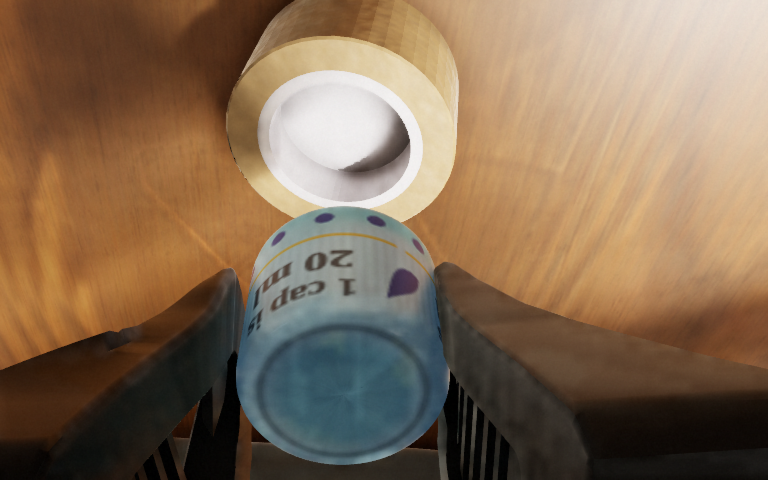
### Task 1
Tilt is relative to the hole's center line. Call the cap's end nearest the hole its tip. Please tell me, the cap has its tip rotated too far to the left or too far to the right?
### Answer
Too far to the left.
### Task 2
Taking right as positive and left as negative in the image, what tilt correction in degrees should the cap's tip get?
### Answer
5°
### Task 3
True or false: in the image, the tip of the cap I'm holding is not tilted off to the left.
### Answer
False
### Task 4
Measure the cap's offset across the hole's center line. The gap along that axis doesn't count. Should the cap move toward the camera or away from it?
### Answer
away
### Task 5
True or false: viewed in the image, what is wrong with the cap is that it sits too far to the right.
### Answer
True
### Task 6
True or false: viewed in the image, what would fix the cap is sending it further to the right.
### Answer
False
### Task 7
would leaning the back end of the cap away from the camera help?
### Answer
yes
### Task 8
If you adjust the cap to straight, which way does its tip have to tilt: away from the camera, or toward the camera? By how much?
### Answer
Toward the camera, 15 degrees
